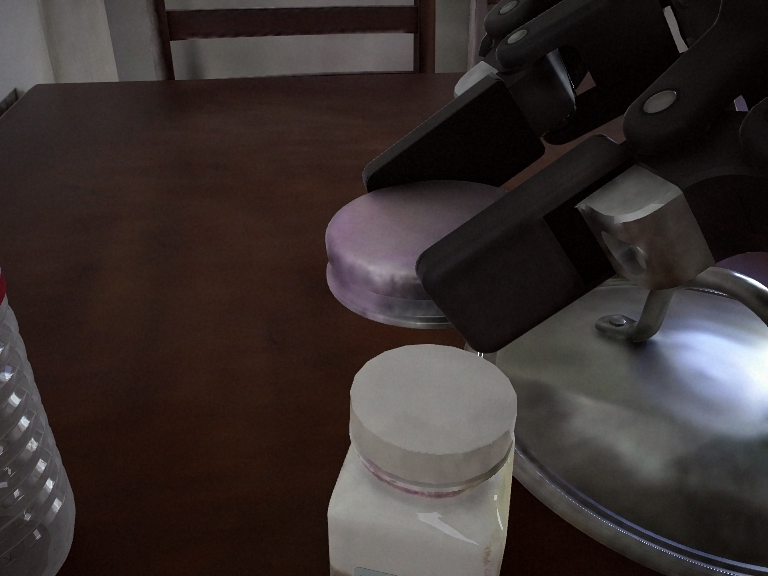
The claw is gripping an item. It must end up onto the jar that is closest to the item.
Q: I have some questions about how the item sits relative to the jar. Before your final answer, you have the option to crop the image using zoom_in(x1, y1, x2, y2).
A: zoom_in(270, 136, 710, 576)
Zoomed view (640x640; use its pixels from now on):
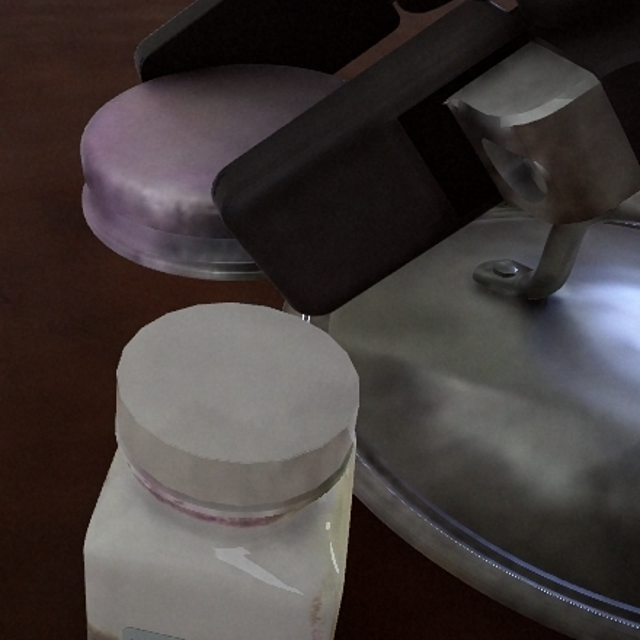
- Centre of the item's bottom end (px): [240, 192]
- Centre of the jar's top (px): [237, 374]
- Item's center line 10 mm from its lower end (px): [237, 127]
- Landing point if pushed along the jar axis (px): [226, 377]
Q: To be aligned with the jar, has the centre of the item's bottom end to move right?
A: Yes
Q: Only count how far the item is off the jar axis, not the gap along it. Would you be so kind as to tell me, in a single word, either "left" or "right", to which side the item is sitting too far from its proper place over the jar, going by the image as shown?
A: left
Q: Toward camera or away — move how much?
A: 1.1 mm away from the camera.
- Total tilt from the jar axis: 6 degrees
